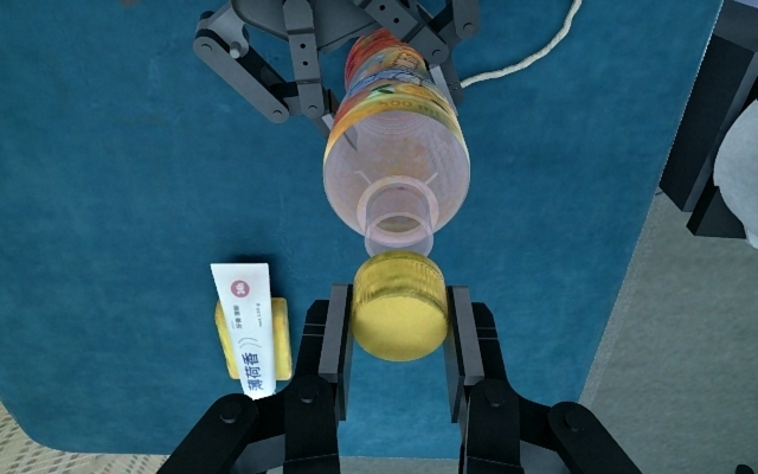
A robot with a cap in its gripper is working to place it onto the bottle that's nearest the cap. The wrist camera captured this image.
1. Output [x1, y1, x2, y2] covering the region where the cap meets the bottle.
[320, 190, 510, 380]
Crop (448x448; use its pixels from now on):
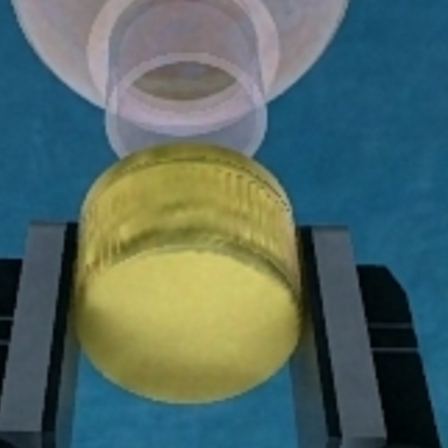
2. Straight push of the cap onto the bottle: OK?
Not yet. Move the cap 4.3 mm toward the viewer. Then push it straight on.
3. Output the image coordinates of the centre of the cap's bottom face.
(185, 229)
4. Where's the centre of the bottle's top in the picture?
(185, 121)
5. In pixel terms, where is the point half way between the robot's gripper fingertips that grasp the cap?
(186, 301)
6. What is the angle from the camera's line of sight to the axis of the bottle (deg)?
35
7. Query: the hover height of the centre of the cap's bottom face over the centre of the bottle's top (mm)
20.9
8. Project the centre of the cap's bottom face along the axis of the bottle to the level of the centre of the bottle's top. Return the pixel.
(184, 144)
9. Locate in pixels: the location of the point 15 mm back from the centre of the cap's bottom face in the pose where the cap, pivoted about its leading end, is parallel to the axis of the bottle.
(187, 301)
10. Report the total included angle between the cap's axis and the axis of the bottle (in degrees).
1
